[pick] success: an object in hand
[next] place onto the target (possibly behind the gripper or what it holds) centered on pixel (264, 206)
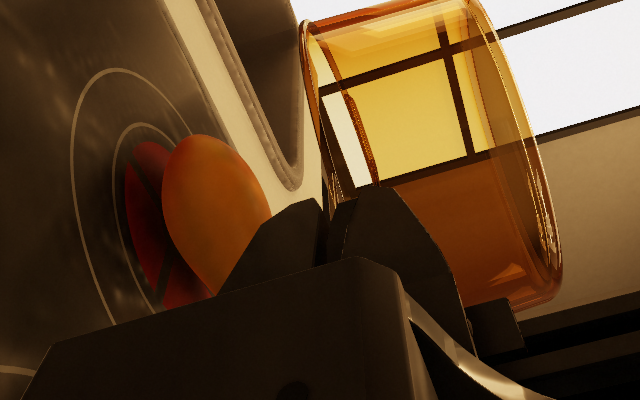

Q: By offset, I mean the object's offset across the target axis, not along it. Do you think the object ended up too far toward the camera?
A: Yes

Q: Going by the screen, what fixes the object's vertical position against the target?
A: Bring it higher

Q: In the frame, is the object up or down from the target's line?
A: It's down from the line in the frame.

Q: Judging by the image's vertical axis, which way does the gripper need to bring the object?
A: Up
